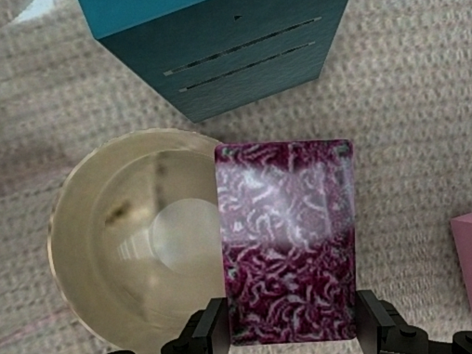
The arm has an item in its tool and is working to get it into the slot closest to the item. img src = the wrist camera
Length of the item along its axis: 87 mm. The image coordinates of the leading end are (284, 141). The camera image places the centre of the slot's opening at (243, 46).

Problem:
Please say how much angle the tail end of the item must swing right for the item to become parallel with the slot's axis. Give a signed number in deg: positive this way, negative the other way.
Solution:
17
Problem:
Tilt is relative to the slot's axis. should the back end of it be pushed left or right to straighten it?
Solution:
right
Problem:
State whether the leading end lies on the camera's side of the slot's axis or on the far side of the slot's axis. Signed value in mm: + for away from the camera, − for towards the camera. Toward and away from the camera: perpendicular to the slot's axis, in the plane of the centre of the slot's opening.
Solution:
0
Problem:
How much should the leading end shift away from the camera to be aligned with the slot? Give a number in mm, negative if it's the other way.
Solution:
0
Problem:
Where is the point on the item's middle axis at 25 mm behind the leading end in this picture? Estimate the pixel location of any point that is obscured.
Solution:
(286, 203)
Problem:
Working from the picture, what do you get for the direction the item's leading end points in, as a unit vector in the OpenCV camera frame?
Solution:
[-0.05, -0.99, -0.14]
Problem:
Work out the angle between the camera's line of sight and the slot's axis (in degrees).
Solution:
68
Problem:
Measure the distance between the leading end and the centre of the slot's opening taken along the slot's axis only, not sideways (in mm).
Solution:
40
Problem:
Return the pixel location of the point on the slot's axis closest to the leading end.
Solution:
(278, 143)
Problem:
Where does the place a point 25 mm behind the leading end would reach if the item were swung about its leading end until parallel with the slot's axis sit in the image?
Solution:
(304, 199)
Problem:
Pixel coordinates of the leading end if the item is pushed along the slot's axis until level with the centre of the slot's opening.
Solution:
(248, 44)
